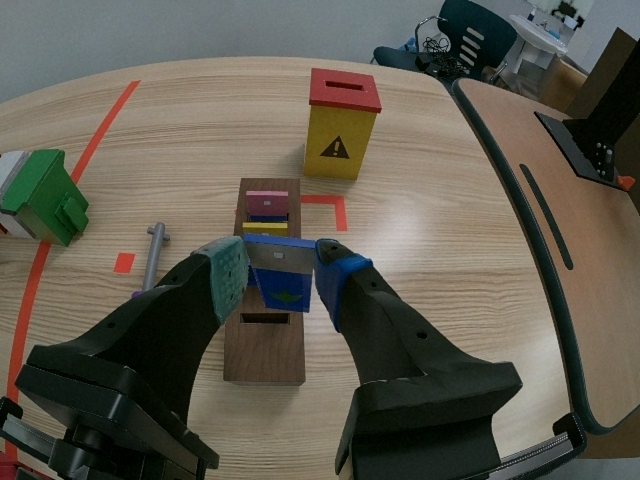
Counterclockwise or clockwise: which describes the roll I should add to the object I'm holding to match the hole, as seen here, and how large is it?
Counterclockwise, 8°.

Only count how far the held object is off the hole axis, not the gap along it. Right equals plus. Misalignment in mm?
14 mm

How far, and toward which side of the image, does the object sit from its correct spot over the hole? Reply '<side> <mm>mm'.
right 14mm

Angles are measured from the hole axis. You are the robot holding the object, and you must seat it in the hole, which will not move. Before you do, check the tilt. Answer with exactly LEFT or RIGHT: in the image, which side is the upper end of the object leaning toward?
LEFT

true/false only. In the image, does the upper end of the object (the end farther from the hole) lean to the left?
true

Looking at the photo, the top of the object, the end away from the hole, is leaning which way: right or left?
left

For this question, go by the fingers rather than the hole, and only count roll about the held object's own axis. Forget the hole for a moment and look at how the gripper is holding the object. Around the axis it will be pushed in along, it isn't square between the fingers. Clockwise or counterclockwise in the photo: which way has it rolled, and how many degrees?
clockwise, 7 degrees

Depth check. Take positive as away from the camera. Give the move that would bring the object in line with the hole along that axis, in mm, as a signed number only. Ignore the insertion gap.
-5

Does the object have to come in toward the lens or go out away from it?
in

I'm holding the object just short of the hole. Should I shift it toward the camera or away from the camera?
I should shift it toward the camera.
